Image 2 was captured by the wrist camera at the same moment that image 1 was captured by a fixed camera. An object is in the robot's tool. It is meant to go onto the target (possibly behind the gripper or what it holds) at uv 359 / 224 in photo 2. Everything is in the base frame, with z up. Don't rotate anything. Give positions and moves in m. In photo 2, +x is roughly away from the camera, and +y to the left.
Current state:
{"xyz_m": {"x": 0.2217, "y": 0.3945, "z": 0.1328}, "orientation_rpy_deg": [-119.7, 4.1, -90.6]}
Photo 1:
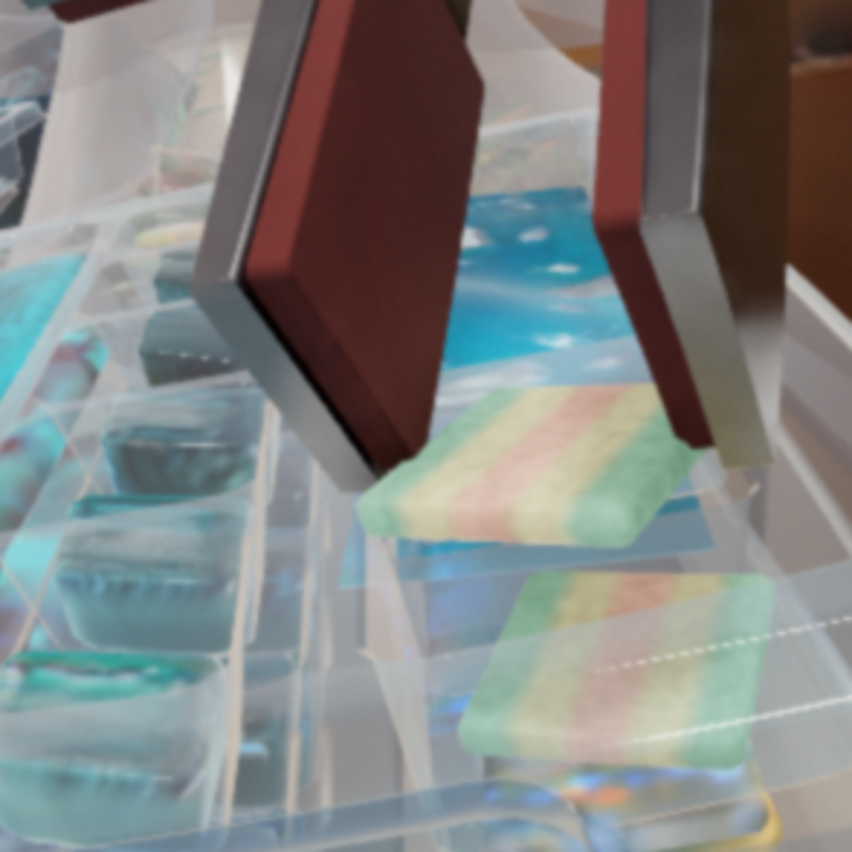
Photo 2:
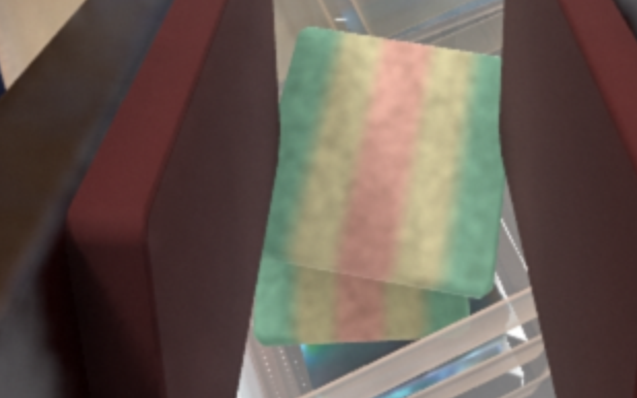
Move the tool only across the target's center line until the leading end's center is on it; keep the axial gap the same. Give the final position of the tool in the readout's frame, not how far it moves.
{"x": 0.2218, "y": 0.3984, "z": 0.1328}
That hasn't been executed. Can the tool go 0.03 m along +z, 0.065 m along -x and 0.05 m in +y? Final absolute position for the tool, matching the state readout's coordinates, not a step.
{"x": 0.1567, "y": 0.4445, "z": 0.1628}
